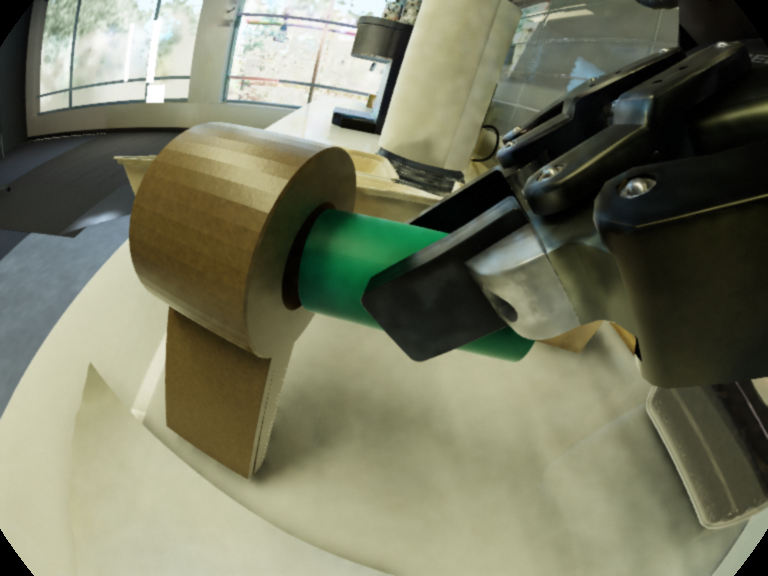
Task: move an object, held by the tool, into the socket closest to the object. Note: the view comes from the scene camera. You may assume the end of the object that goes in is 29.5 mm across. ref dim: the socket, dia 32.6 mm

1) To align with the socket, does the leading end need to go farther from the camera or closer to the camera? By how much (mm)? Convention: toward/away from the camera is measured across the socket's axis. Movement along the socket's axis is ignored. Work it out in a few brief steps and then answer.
Leading end at (320, 259), socket at (312, 257)
Gap along the axis ≈ 2.6 mm
Pushed straight in, it lands at (312, 256)
Its miss has a component of 0.0 px farther from the camera
Scale that way ≈ 1.18 px/mm
Offset = 0.0 / 1.18 = 0.0 mm
Answer: 0.0 mm

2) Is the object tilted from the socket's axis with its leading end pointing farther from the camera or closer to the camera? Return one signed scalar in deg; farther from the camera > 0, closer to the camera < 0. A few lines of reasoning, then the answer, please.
If it were straight, the object would be seen about 72° from end-on
It's seen about 71° from end-on
Its back end leans 72 - 71 = 1° closer to the camera, so its leading end points farther from the camera
Answer: 1
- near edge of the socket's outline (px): (290, 248)
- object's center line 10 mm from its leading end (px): (353, 267)
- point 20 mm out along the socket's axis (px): (377, 282)
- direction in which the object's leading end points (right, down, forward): [-0.97, -0.24, 0.11]
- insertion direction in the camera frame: [-0.93, -0.36, 0.09]
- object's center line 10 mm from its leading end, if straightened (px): (352, 272)
